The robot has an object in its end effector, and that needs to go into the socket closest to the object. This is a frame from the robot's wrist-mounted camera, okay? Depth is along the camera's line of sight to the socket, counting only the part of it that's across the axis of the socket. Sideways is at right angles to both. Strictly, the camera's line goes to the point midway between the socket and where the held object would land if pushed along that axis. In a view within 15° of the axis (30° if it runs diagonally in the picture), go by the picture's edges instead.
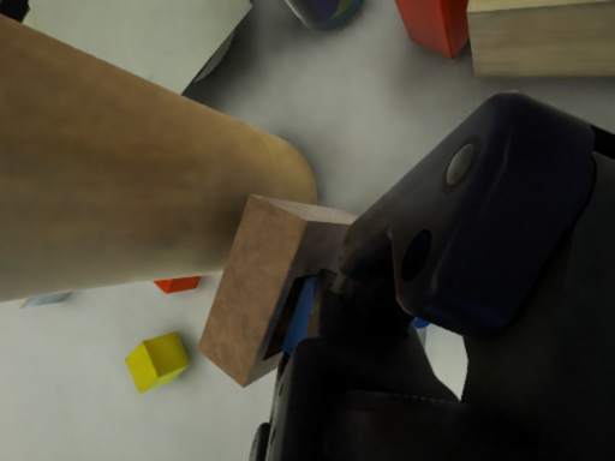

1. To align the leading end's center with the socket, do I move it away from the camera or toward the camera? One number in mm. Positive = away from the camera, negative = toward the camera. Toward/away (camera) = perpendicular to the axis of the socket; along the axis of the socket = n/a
-1.7
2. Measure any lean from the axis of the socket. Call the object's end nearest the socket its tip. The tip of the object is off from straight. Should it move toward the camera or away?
toward
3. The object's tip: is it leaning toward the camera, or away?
away
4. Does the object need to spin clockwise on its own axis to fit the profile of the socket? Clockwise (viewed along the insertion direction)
Yes
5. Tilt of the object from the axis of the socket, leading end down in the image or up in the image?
Up
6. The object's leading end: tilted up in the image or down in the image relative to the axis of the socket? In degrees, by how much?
Up, 2°
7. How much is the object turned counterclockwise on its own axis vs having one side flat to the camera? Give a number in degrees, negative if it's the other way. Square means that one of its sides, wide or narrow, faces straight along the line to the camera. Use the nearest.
+30
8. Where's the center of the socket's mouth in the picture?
(292, 315)
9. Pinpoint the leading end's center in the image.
(303, 309)
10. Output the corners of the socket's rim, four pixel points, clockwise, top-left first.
(294, 278), (319, 273), (290, 347), (261, 362)
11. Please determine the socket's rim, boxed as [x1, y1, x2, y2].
[261, 273, 319, 362]
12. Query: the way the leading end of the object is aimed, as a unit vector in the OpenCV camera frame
[-0.77, -0.40, 0.50]
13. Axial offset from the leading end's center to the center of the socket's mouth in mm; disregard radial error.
2.3 mm
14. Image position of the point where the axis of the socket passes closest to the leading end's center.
(296, 318)
